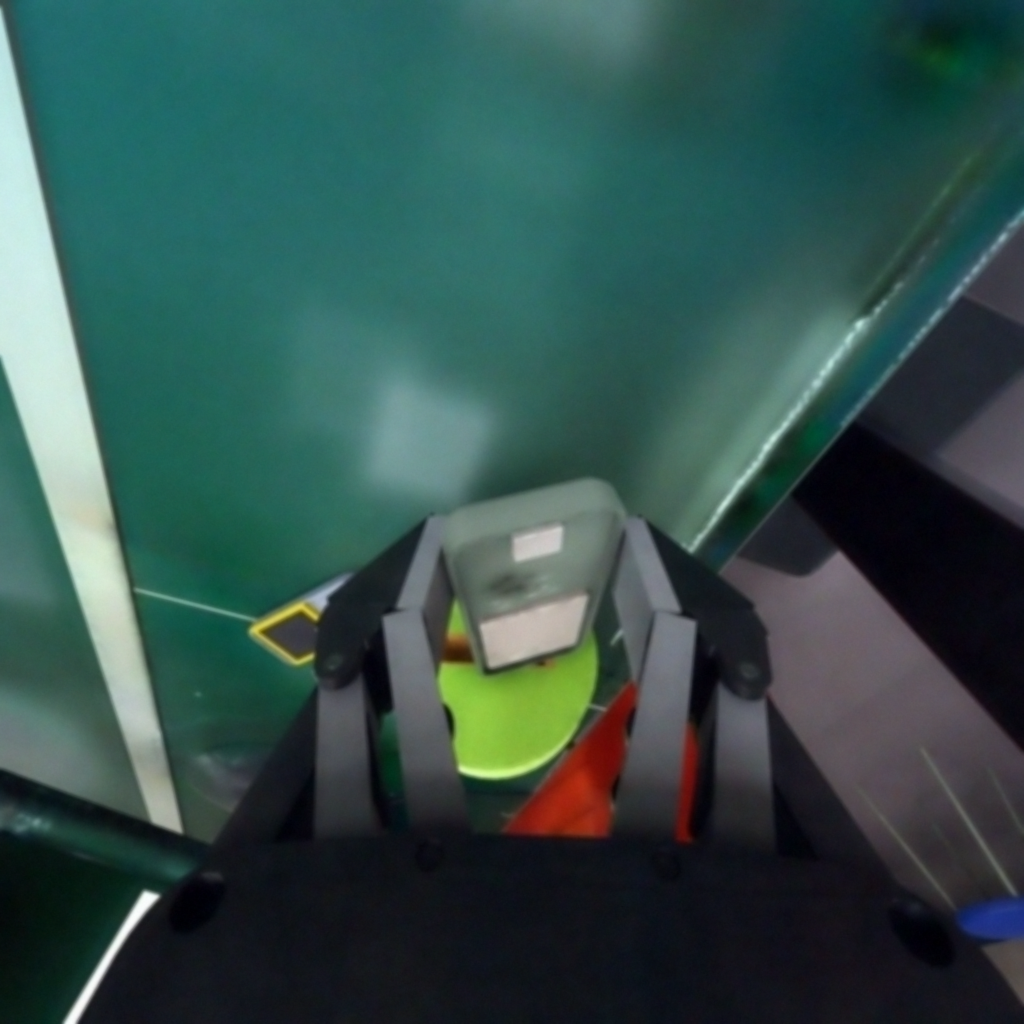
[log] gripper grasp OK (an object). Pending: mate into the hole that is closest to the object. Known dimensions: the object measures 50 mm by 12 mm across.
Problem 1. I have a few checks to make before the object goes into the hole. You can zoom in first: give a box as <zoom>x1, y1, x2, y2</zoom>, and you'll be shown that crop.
<zoom>370, 430, 690, 750</zoom>
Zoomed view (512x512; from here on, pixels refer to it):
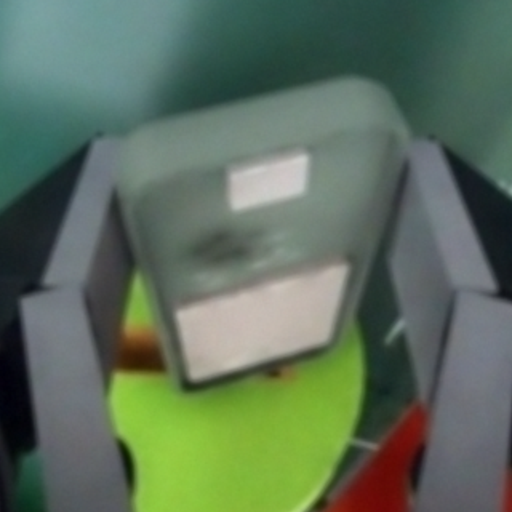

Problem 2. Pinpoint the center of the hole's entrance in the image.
(196, 352)

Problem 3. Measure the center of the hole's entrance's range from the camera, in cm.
21.8 cm

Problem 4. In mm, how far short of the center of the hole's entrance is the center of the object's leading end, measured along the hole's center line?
5 mm

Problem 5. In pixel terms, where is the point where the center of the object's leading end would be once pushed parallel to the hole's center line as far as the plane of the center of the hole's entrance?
(254, 362)

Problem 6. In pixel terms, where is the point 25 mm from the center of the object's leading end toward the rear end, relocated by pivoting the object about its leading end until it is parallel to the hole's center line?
(256, 325)

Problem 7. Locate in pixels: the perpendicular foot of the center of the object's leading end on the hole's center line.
(195, 346)

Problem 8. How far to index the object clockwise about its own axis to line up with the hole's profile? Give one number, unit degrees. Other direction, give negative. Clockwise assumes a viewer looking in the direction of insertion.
18.2

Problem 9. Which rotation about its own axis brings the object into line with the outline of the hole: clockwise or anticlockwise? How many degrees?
18.2 deg clockwise

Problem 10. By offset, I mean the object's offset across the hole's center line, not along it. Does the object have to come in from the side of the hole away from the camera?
No

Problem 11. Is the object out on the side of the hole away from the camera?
No

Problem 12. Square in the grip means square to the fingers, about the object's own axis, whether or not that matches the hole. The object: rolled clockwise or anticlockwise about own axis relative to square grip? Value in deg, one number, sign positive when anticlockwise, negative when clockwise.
17.3
